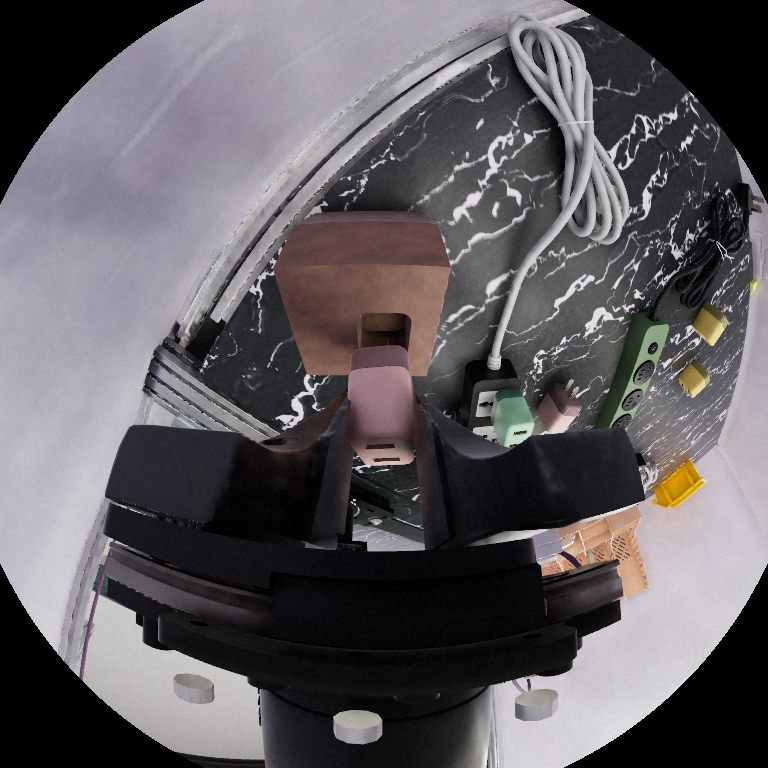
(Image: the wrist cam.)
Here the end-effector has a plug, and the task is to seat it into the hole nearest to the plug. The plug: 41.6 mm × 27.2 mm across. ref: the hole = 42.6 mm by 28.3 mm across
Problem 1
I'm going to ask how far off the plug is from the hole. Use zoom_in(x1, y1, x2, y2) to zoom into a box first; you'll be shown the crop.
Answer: zoom_in(270, 240, 520, 490)
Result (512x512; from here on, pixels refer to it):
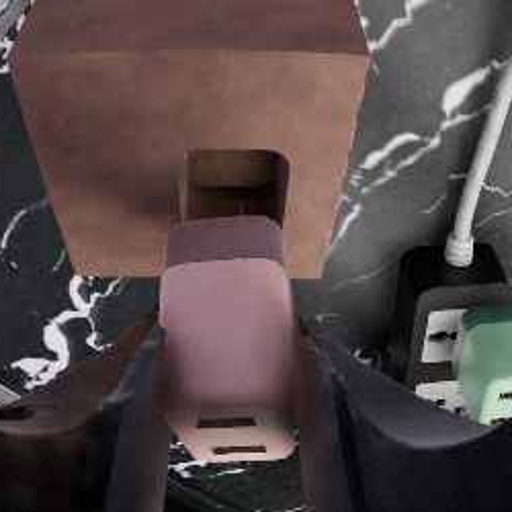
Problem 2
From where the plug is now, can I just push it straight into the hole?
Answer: Not yet. Twist the plug 10 degrees clockwise, as seen from its tail end. Then push it straight in.
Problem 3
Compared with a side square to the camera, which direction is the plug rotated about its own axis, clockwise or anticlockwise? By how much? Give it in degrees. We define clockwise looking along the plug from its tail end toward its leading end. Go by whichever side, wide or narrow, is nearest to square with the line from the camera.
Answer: 10 degrees anticlockwise
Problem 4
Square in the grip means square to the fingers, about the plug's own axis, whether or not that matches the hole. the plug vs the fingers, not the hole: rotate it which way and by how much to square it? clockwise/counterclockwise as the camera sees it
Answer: clockwise, 8°
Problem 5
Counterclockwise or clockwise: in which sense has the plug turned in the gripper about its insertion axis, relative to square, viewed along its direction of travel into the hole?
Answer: Counterclockwise
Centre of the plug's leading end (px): [234, 216]
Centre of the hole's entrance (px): [232, 206]
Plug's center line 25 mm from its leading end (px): [233, 295]
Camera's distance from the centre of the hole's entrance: 16.1 cm
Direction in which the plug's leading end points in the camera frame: [0.01, -0.84, 0.54]
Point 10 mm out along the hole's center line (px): [232, 235]
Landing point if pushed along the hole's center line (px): [234, 206]
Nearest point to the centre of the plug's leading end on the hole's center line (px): [232, 215]
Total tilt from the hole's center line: 1 degree
